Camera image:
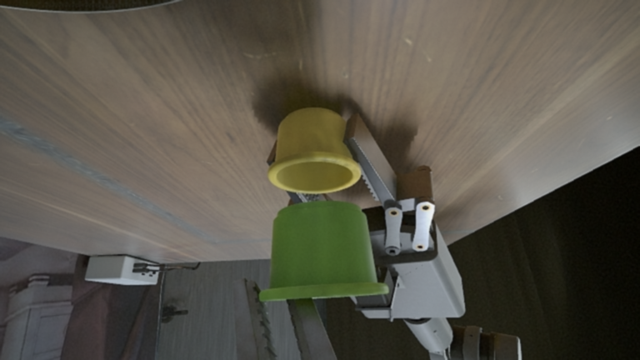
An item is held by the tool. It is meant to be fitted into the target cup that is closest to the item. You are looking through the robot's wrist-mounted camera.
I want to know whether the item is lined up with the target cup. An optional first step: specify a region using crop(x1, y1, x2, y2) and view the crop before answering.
crop(120, 0, 480, 360)
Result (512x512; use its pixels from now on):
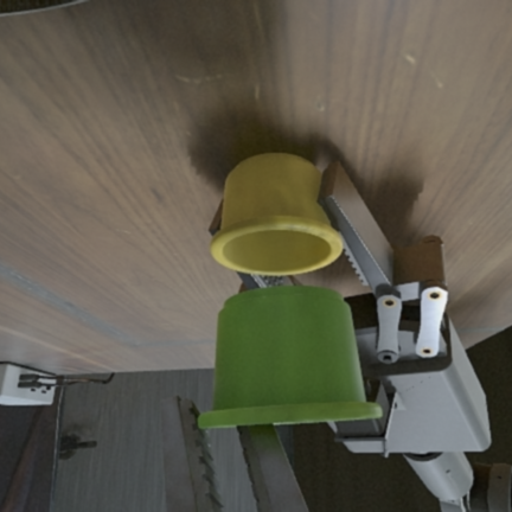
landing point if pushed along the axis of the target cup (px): x=279, y=206
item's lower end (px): x=283, y=302
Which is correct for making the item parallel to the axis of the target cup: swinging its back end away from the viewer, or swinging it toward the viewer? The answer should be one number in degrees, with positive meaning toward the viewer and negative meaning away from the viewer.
1
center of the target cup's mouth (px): x=276, y=253
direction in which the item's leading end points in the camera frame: [-0.06, -0.93, 0.36]
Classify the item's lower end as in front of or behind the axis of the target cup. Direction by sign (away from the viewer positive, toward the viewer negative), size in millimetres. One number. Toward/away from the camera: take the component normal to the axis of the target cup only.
-40.9
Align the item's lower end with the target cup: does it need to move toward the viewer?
no
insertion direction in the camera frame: [-0.04, -0.93, 0.38]
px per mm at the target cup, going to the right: 2.4
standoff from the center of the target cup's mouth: 33.2 mm
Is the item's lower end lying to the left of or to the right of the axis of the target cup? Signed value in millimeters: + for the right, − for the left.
1.8
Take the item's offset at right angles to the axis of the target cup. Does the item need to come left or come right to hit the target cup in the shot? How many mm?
Left, 1.8 mm
